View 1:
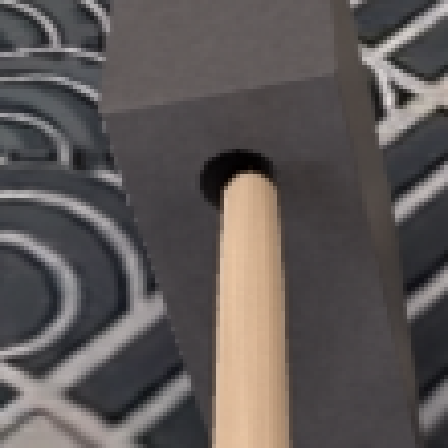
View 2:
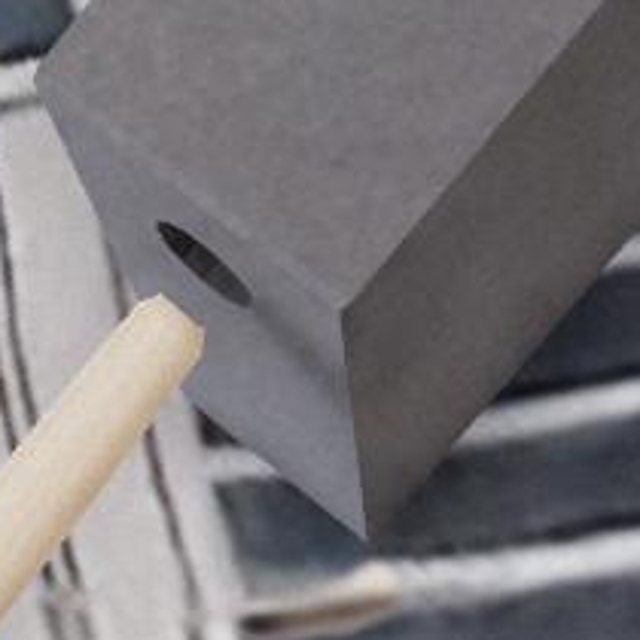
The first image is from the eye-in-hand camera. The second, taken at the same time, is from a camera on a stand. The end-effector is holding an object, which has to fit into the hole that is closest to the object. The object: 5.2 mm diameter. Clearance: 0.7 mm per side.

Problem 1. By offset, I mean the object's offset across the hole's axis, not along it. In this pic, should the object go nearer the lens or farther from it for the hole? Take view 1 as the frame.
Farther
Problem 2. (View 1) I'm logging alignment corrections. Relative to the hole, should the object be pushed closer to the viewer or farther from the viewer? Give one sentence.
It should be pushed farther from the viewer.
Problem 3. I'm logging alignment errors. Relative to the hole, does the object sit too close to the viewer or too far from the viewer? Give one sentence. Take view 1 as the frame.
It sits too close to the viewer.
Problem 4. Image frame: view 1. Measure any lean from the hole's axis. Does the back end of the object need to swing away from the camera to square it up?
No
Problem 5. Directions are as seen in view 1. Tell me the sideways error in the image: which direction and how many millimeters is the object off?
Right, 0.9 mm
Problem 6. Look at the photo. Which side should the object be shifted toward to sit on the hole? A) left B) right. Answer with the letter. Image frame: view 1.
A
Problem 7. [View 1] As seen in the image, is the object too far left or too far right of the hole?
Too far right
